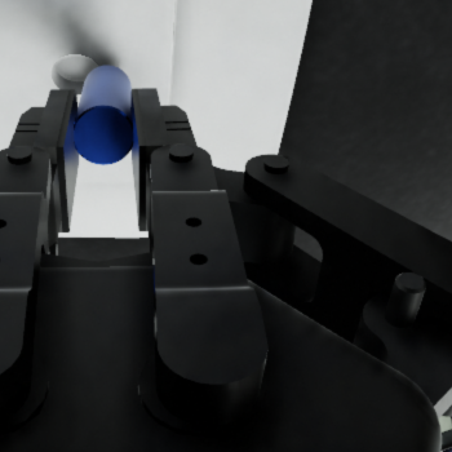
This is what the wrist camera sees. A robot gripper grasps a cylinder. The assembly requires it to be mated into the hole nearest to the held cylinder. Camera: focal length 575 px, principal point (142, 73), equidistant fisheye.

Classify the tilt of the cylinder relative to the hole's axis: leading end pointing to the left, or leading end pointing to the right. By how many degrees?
right, 2°

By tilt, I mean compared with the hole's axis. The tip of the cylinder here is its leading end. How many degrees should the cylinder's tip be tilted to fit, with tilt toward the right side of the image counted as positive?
-2°

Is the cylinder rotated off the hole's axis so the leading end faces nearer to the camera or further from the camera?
further

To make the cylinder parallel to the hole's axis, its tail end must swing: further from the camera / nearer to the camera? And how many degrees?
further, 24°
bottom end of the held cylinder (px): (107, 88)
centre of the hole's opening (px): (76, 75)
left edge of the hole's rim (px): (51, 73)
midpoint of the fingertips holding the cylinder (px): (103, 132)
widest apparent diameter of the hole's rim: 50 px
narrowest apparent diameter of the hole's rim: 40 px
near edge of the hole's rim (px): (77, 54)
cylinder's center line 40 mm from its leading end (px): (104, 125)
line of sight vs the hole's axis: 37°
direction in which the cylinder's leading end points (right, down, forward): [-0.04, -0.22, 0.97]
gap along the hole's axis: 6.5 mm
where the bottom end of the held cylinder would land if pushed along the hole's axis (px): (107, 76)
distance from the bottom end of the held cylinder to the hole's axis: 11.0 mm
